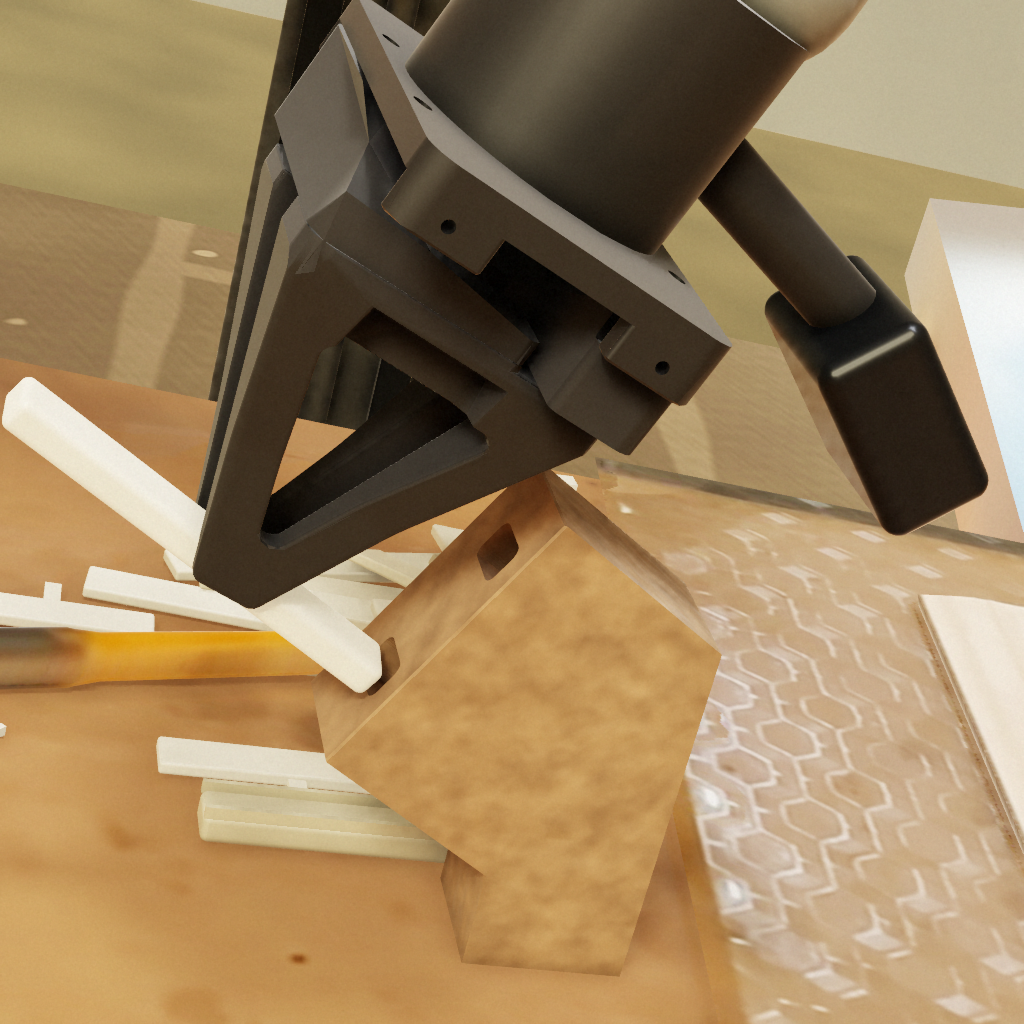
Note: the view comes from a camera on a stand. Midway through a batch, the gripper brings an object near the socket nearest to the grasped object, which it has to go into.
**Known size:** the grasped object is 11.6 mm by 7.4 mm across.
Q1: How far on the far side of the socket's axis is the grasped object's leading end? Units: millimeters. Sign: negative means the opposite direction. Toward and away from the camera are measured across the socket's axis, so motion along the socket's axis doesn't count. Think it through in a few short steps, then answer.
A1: Leading end at [371, 671], socket at [381, 666]
Gap along the axis ≈ 1.4 mm
Pushed straight in, it lands at [376, 674]
Its miss has a component of 2.0 px closer to the camera
Scale that way ≈ 2.14 px/mm
Offset = 2.0 / 2.14 = 0.9 mm
=> -0.9
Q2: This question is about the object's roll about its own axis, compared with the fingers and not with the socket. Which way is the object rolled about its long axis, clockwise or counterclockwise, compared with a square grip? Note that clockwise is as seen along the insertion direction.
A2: Clockwise
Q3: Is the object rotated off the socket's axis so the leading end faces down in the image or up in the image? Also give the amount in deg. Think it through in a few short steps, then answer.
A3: Leading end at [371, 671]
50 mm back along its center line: [185, 529]
If it were straight, that would be at [183, 530]
The difference has a component of 1.8 px up in the image
At about 5.24 px/mm, that's 1.8 / 5.24 = 0.3 mm
Its rear end leans asin(0.3 / 50) = 0° that way
=> 0°
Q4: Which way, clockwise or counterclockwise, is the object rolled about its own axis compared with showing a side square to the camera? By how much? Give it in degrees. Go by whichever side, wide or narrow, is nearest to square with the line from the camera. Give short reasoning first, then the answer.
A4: Across its leading end, its midline runs from [359, 682] to [384, 660]
Square to the camera, that would run from [360, 685] to [383, 656]
So it's rolled about 26° clockwise
=> 26° clockwise
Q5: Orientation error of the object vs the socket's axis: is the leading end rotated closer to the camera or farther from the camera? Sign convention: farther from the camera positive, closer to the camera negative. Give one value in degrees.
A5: 1
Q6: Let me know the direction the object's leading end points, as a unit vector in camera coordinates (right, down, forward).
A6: [0.69, 0.58, 0.44]
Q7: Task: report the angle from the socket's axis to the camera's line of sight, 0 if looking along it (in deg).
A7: 64
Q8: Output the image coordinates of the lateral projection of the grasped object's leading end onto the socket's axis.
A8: [376, 662]
